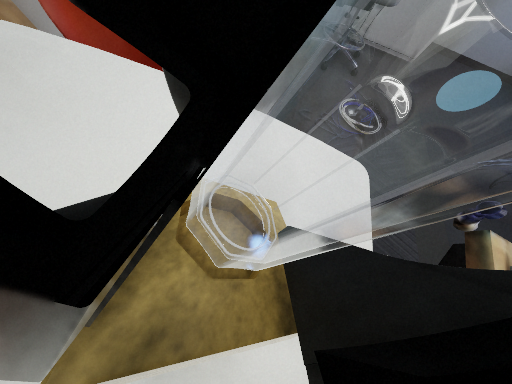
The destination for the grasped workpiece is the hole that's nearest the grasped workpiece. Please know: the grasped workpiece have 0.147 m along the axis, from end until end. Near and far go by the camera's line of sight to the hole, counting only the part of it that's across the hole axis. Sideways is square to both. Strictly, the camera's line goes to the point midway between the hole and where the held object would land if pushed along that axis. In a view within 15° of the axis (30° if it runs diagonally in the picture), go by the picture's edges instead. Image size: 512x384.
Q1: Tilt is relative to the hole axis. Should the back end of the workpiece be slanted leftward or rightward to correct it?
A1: It should be slanted leftward.
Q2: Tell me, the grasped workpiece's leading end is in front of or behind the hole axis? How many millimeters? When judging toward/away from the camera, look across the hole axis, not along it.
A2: In front, 1 mm
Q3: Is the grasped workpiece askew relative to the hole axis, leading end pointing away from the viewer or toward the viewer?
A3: Away
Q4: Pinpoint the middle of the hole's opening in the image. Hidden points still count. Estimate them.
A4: [229, 228]
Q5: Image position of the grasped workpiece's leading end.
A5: [236, 218]
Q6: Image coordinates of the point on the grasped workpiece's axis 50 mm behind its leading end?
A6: [291, 175]
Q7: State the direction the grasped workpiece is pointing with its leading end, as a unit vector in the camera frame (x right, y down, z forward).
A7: [-0.64, 0.53, 0.55]
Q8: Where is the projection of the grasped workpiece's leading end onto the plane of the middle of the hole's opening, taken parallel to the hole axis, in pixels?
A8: [228, 228]
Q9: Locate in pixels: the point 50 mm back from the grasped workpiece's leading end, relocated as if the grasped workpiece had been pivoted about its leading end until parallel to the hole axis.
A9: [280, 161]
